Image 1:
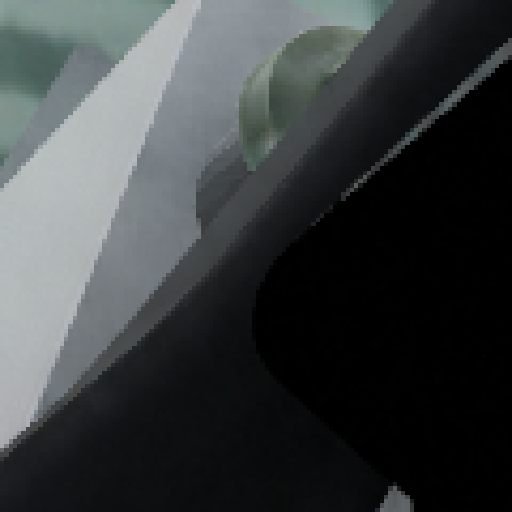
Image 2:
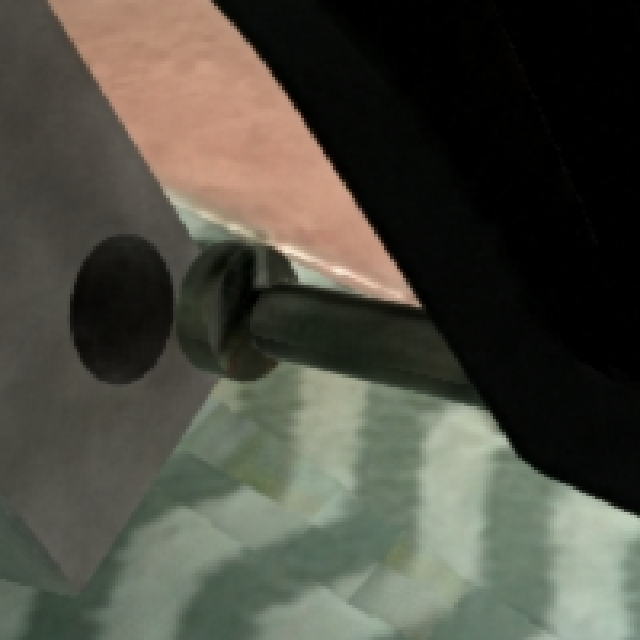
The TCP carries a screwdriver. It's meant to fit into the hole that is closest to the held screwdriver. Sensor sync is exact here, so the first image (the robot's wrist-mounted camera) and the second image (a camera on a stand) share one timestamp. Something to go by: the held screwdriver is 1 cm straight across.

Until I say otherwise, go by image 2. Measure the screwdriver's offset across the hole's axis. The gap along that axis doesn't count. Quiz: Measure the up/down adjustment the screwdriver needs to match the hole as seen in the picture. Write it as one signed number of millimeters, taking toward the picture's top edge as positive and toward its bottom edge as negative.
-0.9 mm
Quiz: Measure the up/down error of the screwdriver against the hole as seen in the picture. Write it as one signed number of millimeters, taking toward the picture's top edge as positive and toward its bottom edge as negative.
+0.9 mm
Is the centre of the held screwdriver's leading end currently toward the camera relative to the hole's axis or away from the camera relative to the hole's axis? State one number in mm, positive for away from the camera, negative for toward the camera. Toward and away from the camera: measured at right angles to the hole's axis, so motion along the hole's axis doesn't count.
2.4
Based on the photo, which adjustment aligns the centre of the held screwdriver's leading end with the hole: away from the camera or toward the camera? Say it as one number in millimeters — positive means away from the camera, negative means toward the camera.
-2.4
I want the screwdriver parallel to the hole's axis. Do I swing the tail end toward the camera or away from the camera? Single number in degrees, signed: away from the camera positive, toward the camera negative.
2
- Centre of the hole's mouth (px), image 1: [293, 210]
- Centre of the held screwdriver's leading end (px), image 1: [314, 136]
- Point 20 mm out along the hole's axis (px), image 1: [455, 88]
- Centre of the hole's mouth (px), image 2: [123, 309]
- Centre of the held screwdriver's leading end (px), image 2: [215, 305]
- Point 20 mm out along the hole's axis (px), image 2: [339, 329]
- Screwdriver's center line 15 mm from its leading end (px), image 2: [376, 340]
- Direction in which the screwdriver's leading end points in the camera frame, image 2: [-0.70, -0.15, 0.70]
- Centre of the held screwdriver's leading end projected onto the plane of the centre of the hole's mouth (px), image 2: [145, 299]
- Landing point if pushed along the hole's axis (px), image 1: [264, 176]
